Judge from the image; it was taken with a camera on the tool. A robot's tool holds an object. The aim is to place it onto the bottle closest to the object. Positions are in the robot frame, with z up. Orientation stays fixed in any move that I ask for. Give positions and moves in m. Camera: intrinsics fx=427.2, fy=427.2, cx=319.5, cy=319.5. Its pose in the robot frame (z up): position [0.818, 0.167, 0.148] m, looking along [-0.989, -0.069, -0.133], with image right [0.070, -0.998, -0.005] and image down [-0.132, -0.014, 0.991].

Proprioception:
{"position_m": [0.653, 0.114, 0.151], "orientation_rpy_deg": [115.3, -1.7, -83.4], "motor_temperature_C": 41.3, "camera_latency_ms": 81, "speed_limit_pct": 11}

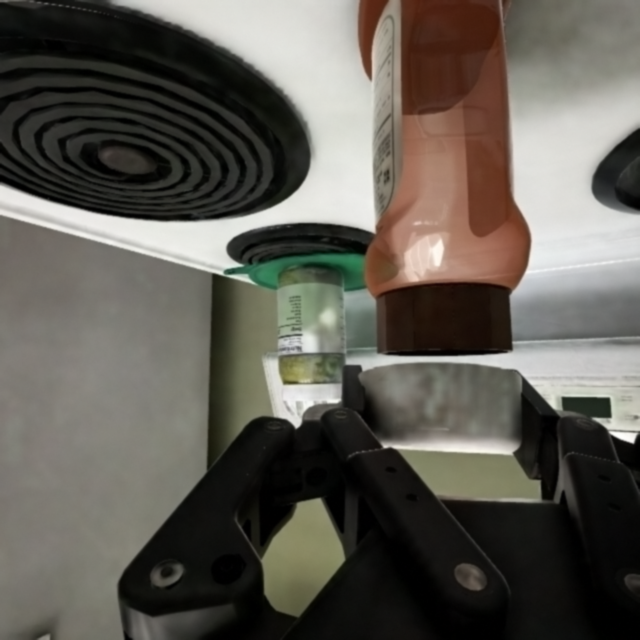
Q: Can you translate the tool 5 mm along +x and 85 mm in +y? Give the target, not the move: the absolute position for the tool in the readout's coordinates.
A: [0.658, 0.199, 0.151]
